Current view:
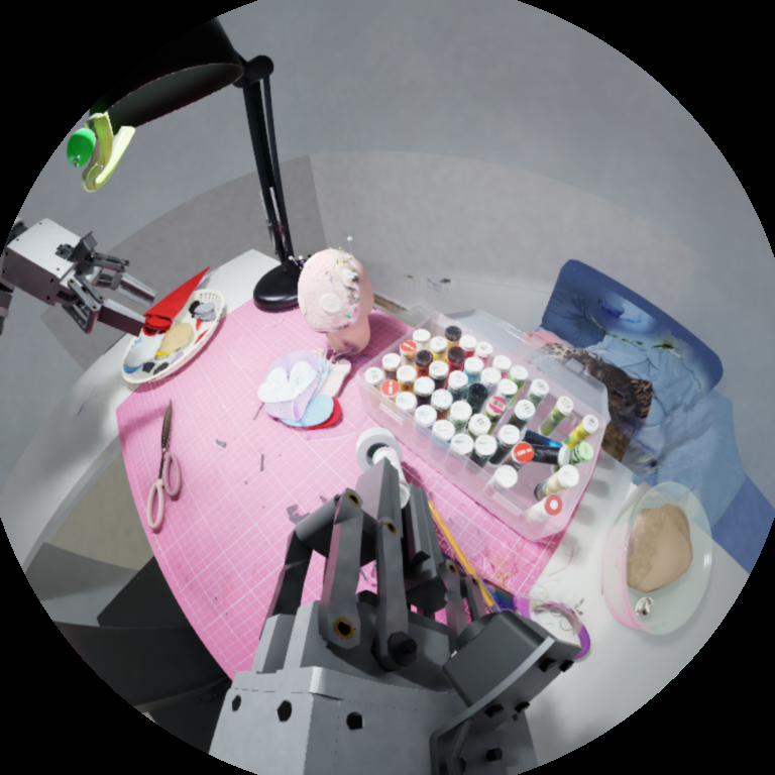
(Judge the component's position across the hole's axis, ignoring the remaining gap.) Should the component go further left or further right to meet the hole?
left

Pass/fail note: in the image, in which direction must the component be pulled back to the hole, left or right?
Left
